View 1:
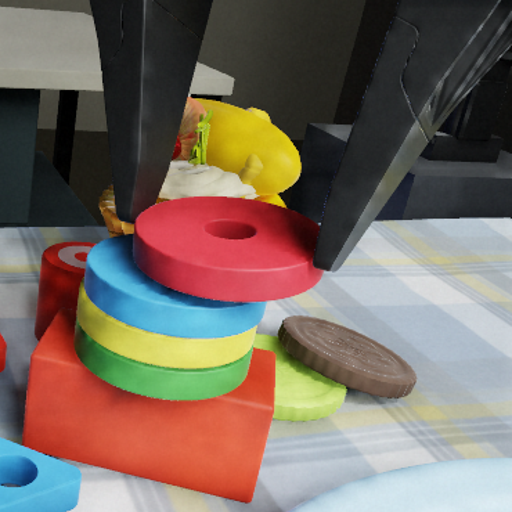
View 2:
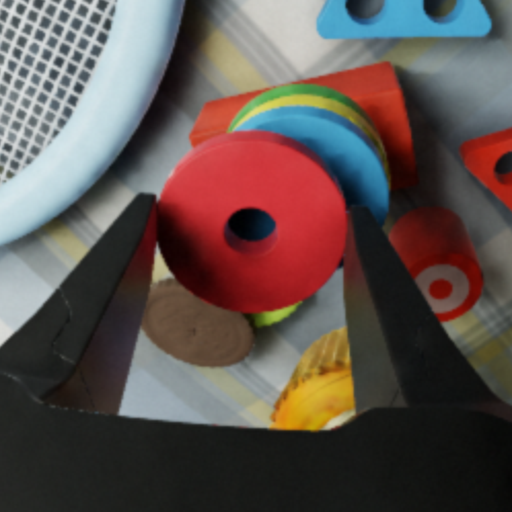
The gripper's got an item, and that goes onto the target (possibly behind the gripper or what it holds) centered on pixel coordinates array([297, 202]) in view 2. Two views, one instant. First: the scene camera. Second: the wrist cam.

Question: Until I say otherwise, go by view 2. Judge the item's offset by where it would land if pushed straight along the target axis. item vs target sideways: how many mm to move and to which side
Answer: 10.1 mm, right

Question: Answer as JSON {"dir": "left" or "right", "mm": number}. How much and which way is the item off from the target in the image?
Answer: {"dir": "left", "mm": 10.1}

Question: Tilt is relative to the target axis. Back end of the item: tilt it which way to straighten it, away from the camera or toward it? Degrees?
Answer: Away from the camera, 5°

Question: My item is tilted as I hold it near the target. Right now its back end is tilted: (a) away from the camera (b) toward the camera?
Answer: b

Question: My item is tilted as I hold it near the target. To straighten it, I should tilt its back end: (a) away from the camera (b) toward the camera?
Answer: a

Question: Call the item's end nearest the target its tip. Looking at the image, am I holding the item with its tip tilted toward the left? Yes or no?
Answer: Yes

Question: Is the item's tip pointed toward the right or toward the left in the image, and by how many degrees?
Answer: Toward the left, 3°

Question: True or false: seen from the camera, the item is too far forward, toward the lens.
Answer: False

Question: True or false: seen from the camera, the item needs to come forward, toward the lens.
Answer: True
